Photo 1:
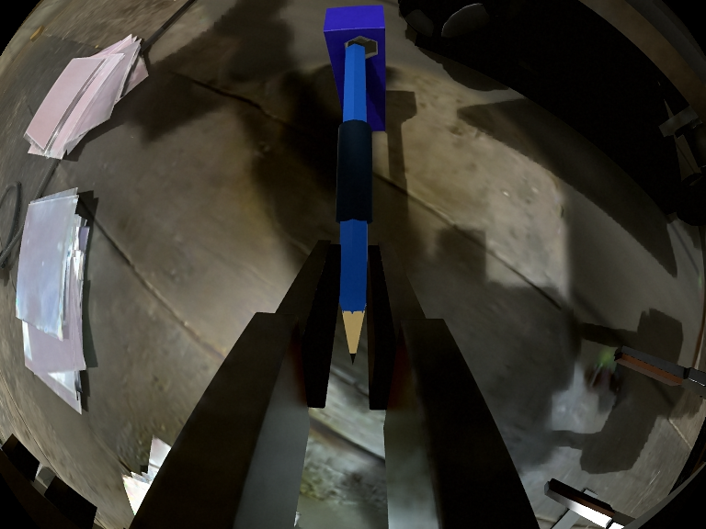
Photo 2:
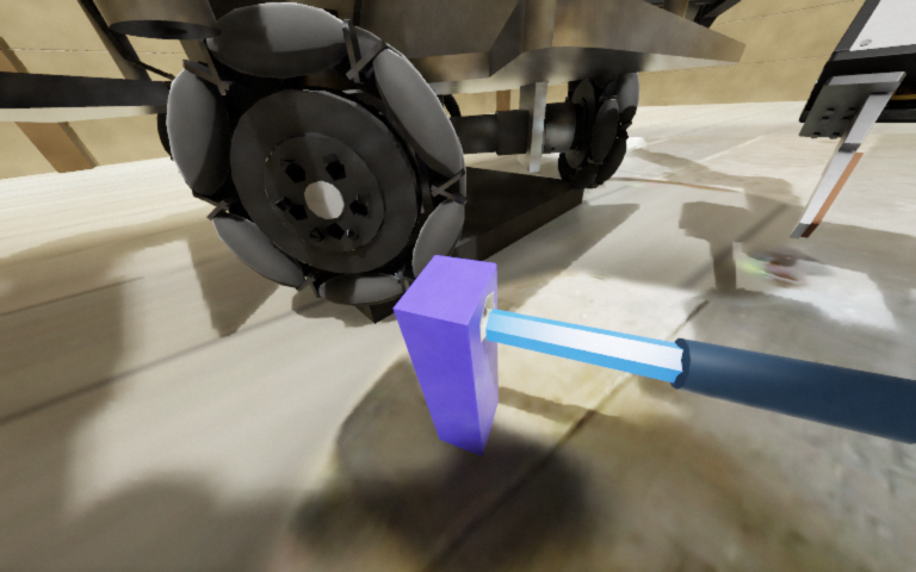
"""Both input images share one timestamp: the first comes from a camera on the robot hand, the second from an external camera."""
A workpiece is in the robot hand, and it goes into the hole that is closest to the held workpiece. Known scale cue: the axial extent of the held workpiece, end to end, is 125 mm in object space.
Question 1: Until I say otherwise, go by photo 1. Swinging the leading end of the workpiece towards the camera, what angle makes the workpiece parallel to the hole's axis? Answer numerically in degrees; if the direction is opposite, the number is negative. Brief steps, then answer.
If it were straight, the workpiece would be seen about 40° from end-on
It's seen about 39° from end-on
Its tail end leans 40 - 39 = 1° nearer to the camera, so its leading end points further from the camera
Final answer: 1

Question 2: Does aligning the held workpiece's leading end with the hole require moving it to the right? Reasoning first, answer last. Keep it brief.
Leading end at (355, 51), hole at (361, 48)
Gap along the axis ≈ 1.4 mm
Pushed straight in, it lands at (355, 49)
Its miss has a component of 5.7 px to the left
Scale that way ≈ 2.28 px/mm
Offset = 5.7 / 2.28 = 2.5 mm
Final answer: yes

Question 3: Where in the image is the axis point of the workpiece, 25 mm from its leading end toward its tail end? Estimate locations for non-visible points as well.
(355, 89)

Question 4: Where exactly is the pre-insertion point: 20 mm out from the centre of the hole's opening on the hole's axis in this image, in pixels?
(361, 77)

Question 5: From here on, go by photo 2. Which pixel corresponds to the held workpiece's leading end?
(489, 324)

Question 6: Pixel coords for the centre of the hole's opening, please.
(487, 316)

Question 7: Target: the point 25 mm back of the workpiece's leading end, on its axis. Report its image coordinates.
(583, 343)

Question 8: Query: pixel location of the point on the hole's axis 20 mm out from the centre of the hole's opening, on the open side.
(558, 330)

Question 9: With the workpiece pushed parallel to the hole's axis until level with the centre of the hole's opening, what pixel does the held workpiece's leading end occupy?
(485, 323)
